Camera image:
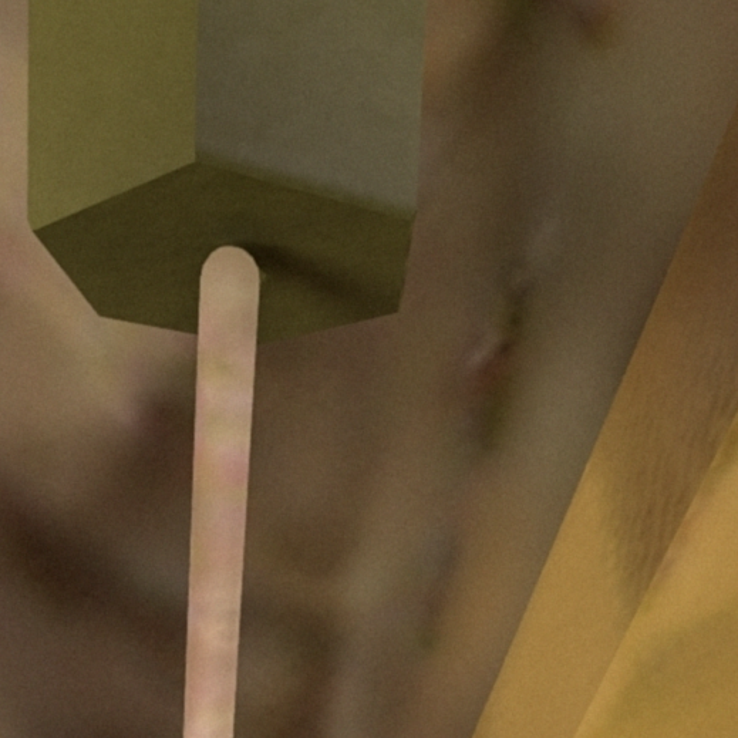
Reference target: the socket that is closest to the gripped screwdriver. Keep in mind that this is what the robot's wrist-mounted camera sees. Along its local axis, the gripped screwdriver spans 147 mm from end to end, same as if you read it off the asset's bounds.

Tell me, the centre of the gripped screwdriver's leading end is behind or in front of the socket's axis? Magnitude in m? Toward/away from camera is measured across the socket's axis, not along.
0.0056 m in front
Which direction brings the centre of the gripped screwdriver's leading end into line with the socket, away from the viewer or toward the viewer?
Away
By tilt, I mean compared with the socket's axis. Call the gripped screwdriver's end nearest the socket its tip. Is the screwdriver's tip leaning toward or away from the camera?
It's leaning toward the camera.
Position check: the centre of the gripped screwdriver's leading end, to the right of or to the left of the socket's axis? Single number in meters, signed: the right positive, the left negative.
-0.0001
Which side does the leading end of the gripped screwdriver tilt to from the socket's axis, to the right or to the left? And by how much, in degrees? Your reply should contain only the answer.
1 degree right
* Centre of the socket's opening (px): (232, 275)
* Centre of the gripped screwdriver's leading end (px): (231, 246)
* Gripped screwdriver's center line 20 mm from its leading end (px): (216, 550)
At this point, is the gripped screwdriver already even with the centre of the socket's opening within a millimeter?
Yes
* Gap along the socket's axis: 0.0005 m
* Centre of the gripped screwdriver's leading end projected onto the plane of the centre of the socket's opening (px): (231, 238)
